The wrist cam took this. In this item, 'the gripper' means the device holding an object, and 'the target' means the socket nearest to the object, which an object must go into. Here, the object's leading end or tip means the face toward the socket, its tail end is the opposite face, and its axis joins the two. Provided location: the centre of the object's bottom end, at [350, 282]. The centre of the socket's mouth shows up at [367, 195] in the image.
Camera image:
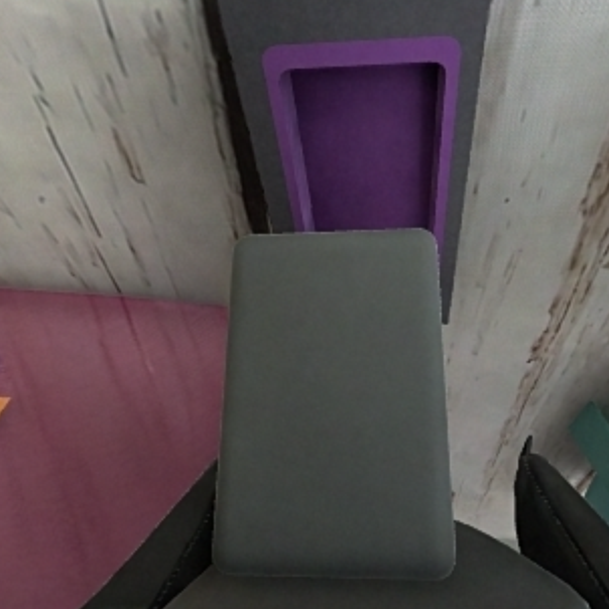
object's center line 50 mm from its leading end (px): [351, 517]
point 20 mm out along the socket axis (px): [365, 245]
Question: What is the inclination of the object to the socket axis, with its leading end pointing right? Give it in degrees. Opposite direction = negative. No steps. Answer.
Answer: -2.8
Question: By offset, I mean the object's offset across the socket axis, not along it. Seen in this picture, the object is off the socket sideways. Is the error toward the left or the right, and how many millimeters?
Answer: Toward the left, 3.5 mm
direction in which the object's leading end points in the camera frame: [0.00, -0.96, 0.29]
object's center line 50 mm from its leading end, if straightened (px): [337, 508]
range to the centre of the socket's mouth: 13.9 cm
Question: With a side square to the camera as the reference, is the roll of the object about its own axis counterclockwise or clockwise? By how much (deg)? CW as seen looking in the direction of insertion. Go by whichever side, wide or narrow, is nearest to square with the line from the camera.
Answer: counterclockwise, 5.1 degrees
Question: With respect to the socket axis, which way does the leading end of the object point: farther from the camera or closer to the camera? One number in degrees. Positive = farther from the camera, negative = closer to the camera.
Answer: -26.5
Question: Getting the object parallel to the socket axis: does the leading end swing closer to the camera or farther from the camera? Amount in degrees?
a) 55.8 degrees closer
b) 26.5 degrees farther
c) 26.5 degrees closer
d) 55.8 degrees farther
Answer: b
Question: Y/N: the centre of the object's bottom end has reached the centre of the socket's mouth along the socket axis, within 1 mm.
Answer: no
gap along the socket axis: 32.7 mm
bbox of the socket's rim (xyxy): [276, 60, 447, 284]
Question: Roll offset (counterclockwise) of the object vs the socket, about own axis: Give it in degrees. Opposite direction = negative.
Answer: 0.9
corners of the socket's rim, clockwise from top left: [276, 69], [447, 60], [430, 282], [314, 284]
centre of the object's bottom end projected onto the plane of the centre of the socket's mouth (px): [354, 195]
